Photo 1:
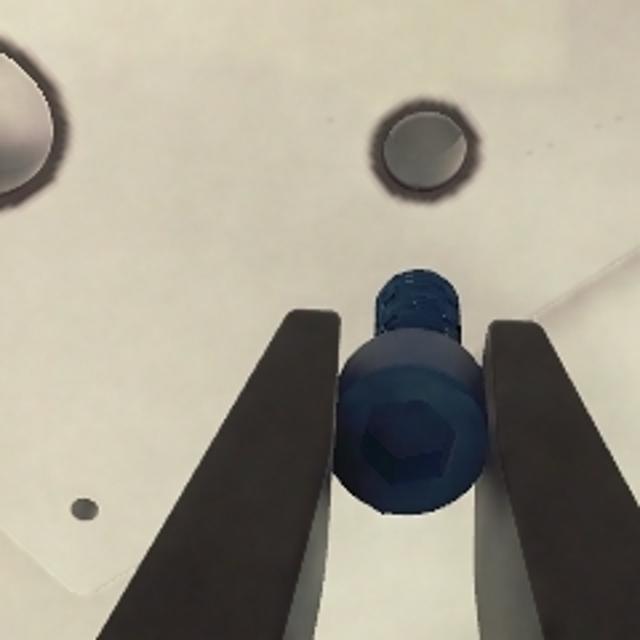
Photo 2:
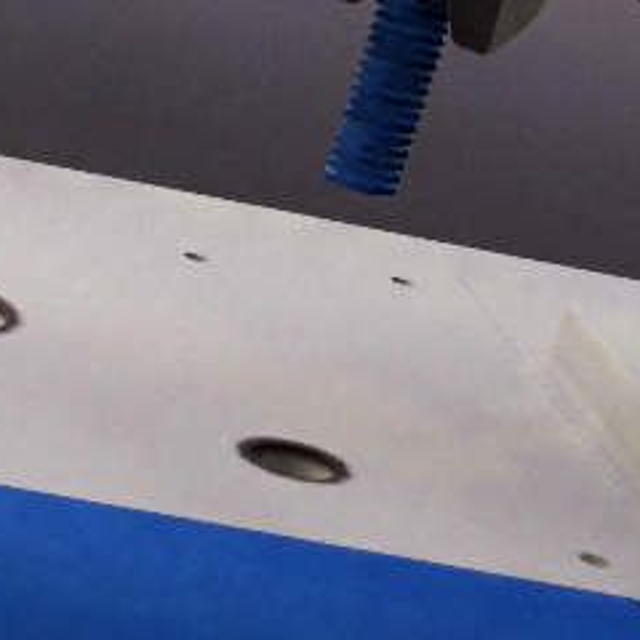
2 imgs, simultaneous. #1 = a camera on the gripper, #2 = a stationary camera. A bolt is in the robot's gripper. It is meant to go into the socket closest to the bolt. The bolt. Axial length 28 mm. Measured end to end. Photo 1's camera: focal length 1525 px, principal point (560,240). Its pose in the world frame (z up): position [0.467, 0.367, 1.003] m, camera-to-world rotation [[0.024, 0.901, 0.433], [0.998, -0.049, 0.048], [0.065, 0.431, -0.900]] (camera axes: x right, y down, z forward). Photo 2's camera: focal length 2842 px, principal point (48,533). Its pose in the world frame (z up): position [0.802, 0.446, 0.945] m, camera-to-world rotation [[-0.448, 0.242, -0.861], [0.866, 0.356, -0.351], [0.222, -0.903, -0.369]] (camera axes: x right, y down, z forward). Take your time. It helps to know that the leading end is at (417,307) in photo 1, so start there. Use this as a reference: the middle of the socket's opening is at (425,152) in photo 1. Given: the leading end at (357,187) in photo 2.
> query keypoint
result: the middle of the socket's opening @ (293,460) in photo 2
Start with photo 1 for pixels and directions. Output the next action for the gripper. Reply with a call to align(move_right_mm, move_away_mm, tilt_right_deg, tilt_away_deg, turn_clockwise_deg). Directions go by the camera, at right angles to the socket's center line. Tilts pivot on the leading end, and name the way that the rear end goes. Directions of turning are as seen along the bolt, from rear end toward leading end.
align(0.1, -2.9, 0, 7, 0)
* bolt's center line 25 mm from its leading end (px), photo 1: (410,424)
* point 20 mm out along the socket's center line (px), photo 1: (421,230)
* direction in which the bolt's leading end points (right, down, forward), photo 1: [-0.07, -0.32, 0.94]
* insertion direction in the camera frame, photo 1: [-0.06, -0.43, 0.90]
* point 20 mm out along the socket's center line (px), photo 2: (343,283)
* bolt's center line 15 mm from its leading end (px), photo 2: (403,42)
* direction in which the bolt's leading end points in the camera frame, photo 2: [-0.28, 0.92, 0.27]
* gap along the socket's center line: 3.1 cm
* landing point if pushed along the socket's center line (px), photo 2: (280,465)
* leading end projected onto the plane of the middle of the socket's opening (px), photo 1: (423,176)
